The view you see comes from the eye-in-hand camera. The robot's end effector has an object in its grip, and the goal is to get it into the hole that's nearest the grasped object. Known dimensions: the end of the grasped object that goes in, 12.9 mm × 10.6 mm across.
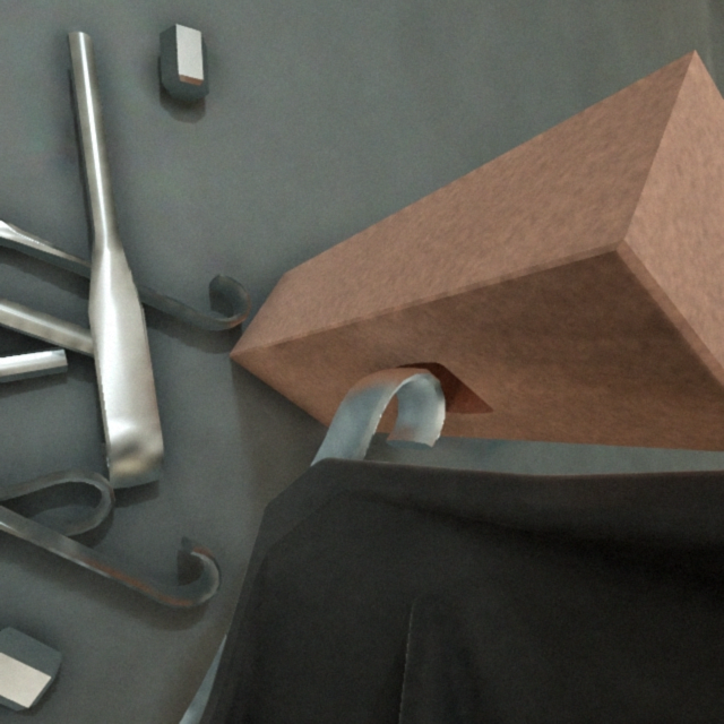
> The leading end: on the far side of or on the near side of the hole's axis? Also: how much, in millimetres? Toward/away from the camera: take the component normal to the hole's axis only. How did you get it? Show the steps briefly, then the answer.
Leading end at (413, 374), hole at (442, 389)
Gap along the axis ≈ 2.1 mm
Pushed straight in, it lands at (419, 363)
Its miss has a component of 13.0 px to the near side
Scale that way ≈ 2.48 px/mm
Offset = 13.0 / 2.48 = 5.2 mm
=> near side, 5.2 mm

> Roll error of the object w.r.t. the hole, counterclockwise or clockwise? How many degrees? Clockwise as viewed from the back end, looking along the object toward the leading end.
clockwise, 3 degrees

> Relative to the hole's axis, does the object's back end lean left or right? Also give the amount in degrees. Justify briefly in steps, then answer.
Leading end at (413, 374)
10 mm back along its center line: (386, 429)
If it were straight, that would be at (385, 429)
The difference has a component of 1.1 px right
At about 6.78 px/mm, that's 1.1 / 6.78 = 0.2 mm
Its back end leans asin(0.2 / 10) = 1° that way, so its leading end points left
=> right, 1 degree

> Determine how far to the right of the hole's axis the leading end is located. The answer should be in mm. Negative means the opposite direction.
-5.2
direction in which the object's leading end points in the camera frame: [0.44, -0.81, 0.39]
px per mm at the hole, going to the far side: 2.4
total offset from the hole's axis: 7.4 mm
